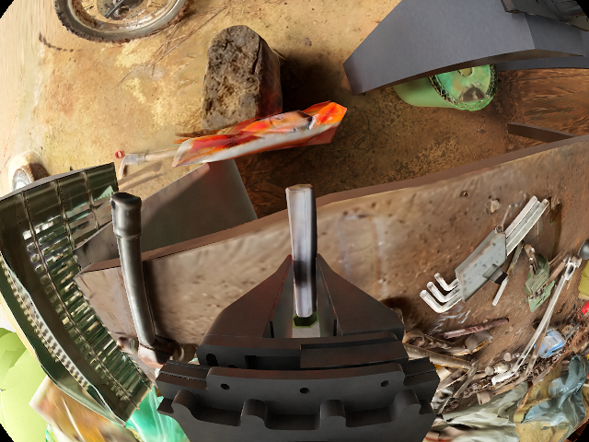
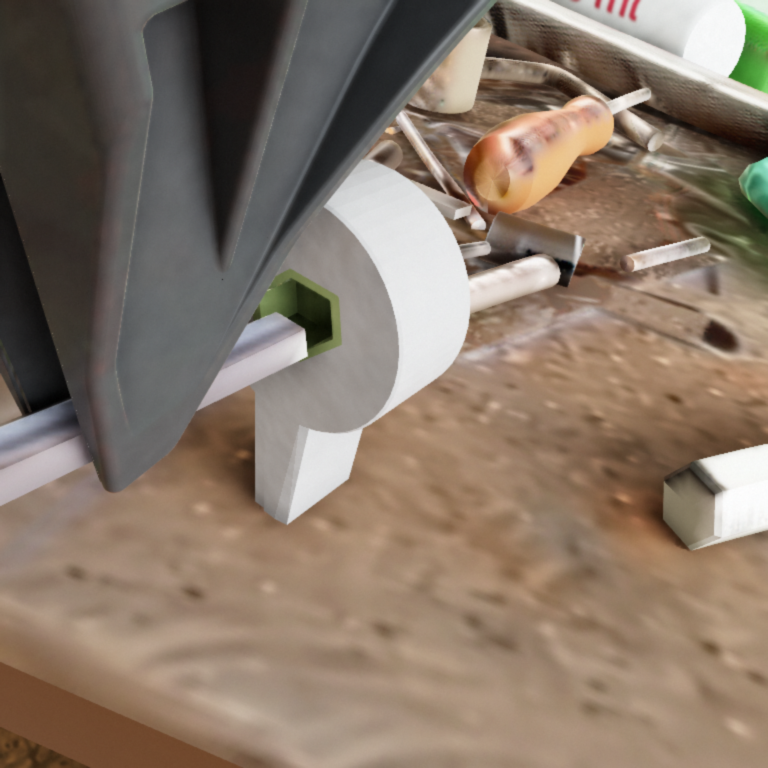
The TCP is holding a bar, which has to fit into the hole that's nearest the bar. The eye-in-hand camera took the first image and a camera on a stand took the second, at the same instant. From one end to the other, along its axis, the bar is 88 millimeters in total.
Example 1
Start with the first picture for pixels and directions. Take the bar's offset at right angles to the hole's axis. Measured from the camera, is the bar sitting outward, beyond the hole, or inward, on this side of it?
Outward

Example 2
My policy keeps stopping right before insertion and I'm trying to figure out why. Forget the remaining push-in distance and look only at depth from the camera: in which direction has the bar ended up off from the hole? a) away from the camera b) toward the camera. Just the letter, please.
a

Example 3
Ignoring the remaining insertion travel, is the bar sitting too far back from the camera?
Yes.

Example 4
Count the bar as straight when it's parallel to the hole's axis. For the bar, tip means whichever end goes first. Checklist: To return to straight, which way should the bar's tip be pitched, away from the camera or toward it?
The tip should be pitched 4.0° toward the camera.
